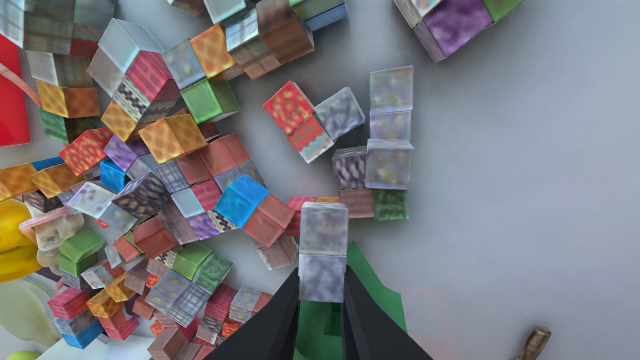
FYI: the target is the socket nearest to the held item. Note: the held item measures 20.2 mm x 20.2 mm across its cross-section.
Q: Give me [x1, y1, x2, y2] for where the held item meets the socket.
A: [200, 130, 430, 360]
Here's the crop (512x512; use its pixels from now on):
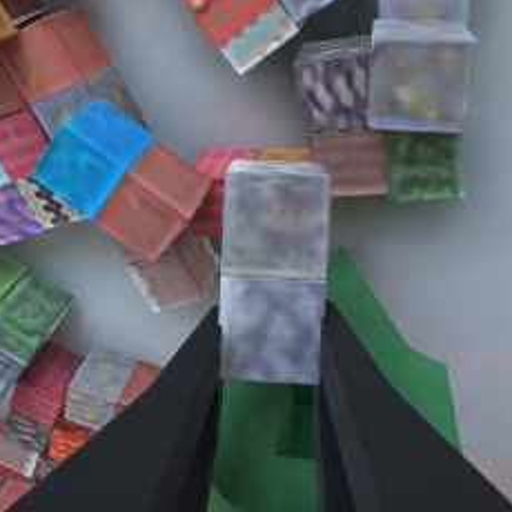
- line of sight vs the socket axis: 38°
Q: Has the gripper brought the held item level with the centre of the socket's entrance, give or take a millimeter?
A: no
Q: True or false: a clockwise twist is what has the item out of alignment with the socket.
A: False
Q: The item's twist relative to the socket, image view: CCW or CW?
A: CCW
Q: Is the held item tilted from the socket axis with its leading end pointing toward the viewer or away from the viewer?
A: toward
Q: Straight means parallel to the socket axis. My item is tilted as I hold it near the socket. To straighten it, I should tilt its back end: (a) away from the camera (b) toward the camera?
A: b
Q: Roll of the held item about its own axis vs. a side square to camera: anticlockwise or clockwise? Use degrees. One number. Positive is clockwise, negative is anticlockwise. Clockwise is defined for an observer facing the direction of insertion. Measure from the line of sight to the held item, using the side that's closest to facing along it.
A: -1
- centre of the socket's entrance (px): (330, 412)
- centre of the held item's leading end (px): (269, 357)
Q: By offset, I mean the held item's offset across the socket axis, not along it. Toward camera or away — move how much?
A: 1 mm away from the camera.
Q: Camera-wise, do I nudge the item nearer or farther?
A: farther
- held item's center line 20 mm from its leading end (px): (273, 262)
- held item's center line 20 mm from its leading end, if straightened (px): (258, 280)
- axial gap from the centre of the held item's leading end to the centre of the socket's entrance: 19 mm
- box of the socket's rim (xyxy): [274, 368, 381, 467]
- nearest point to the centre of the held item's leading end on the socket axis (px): (324, 347)
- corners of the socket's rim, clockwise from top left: (289, 368), (378, 374), (381, 467), (274, 455)
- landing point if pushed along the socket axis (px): (278, 422)
